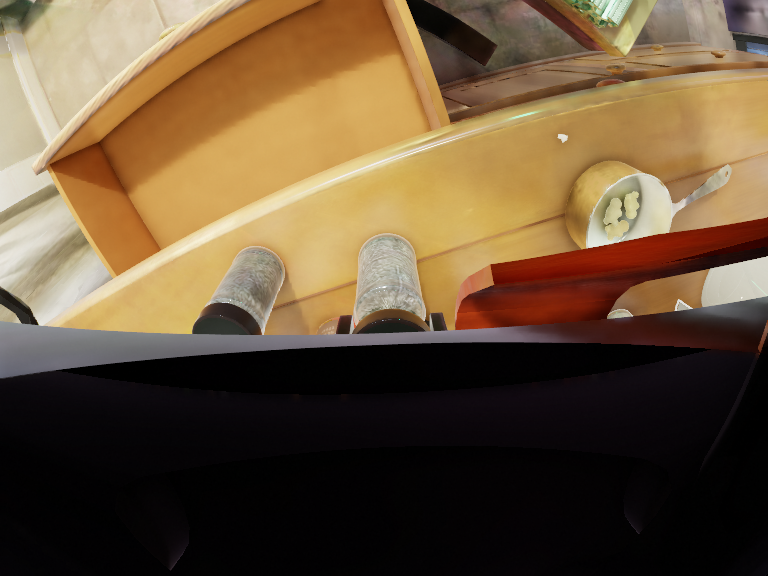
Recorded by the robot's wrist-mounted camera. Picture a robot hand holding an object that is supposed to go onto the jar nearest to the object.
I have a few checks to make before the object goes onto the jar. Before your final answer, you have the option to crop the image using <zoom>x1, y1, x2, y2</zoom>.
<zoom>290, 250, 460, 420</zoom>
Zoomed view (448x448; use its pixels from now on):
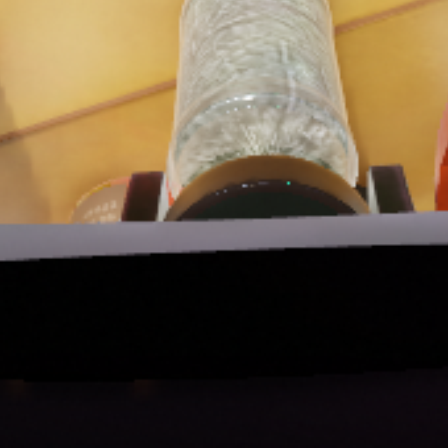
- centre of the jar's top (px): (262, 177)
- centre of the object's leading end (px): (268, 255)
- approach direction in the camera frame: [-0.02, -0.56, 0.83]
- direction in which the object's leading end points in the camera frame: [0.01, -0.34, 0.94]
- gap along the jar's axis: 31.3 mm
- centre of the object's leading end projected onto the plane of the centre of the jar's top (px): (264, 160)
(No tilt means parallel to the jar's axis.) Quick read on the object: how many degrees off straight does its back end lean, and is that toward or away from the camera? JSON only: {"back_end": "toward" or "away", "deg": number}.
{"back_end": "toward", "deg": 14.2}
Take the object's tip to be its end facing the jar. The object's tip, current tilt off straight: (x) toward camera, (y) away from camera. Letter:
y
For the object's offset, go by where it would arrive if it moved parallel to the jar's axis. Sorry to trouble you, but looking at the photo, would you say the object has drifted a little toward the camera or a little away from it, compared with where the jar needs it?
toward
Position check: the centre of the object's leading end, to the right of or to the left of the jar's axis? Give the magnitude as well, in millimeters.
right, 0.5 mm
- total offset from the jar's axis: 4.7 mm
